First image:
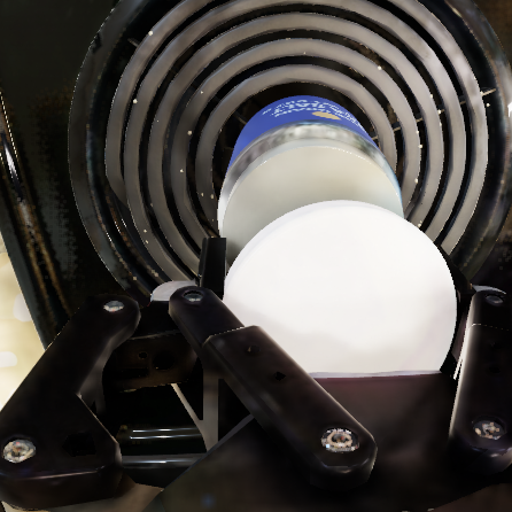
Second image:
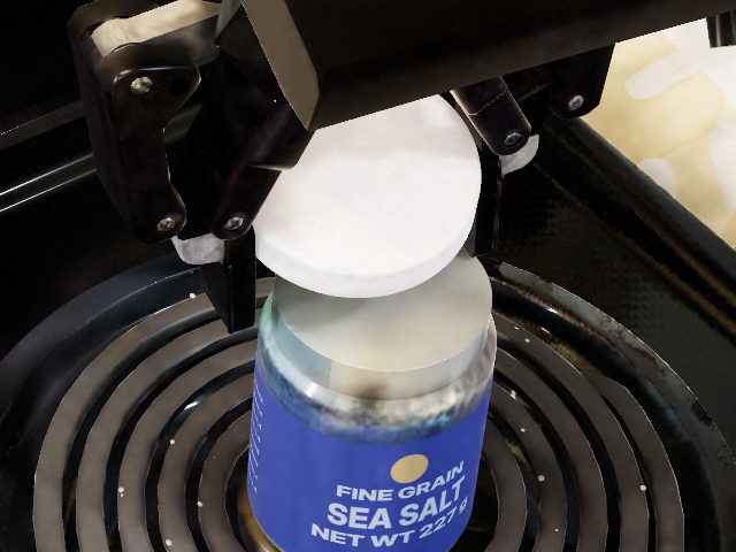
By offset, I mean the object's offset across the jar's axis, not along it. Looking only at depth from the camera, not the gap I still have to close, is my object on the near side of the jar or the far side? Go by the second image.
It's on the far side.
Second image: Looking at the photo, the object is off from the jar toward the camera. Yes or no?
No
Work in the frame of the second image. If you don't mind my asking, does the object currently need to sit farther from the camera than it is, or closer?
closer
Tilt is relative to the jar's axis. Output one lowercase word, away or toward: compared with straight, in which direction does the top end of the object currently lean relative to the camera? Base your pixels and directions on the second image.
toward
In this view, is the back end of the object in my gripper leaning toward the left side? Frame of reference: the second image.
No
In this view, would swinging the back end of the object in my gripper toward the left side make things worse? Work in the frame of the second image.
No
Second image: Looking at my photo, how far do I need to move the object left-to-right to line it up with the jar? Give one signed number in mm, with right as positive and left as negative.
+11.3 mm
